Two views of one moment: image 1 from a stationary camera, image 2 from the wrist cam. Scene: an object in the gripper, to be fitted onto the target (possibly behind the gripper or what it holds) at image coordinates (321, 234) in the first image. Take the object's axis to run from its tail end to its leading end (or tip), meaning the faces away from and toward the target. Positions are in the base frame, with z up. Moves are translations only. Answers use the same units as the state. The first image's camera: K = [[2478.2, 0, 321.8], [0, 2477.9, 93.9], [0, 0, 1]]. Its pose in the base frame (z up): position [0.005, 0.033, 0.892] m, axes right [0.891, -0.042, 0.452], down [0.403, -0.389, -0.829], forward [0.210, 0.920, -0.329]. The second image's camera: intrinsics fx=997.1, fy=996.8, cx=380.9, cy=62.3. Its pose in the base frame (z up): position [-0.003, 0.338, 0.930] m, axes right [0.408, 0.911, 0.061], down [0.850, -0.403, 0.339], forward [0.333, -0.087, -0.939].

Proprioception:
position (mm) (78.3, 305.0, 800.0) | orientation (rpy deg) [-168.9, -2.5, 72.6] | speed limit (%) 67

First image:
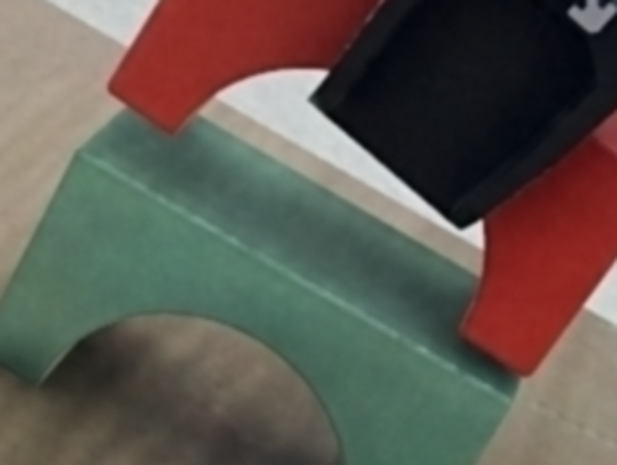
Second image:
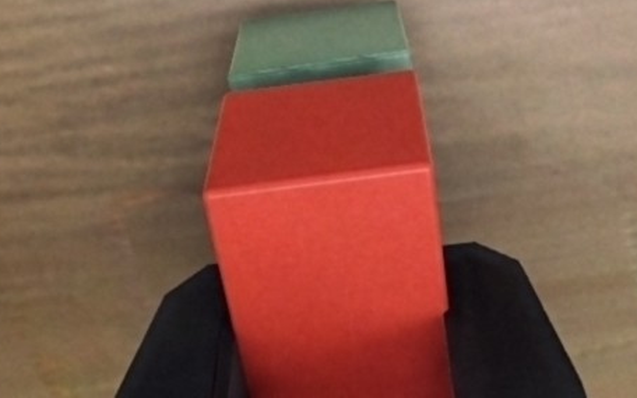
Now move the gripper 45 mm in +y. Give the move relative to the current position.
(0.0, 45.0, 0.0)

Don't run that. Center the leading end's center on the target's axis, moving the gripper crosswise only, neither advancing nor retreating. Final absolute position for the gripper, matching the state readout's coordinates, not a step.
(78.3, 305.1, 800.0)
